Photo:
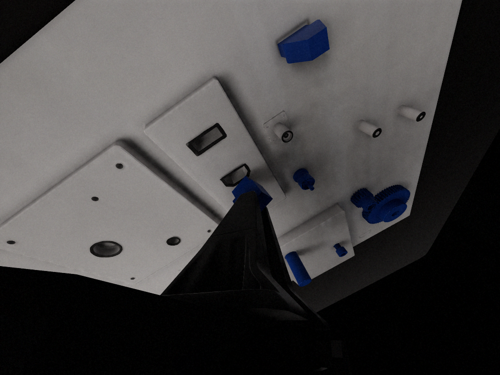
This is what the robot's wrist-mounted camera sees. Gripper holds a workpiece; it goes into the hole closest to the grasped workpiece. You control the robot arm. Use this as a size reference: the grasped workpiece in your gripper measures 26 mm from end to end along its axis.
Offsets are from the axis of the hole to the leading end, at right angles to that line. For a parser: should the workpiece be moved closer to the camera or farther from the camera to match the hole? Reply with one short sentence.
It should be moved closer to the camera.
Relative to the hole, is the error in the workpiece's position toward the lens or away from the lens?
Away from the lens
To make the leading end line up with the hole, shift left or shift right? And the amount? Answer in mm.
Left, 0.9 mm
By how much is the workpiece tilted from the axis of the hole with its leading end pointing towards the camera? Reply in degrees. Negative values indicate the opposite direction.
-1.1
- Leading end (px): (242, 185)
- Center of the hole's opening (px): (236, 176)
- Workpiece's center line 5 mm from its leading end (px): (244, 189)
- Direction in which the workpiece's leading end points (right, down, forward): [-0.41, -0.55, 0.73]
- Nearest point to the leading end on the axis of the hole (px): (238, 181)
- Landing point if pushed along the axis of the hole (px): (240, 181)
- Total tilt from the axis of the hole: 7.5 degrees
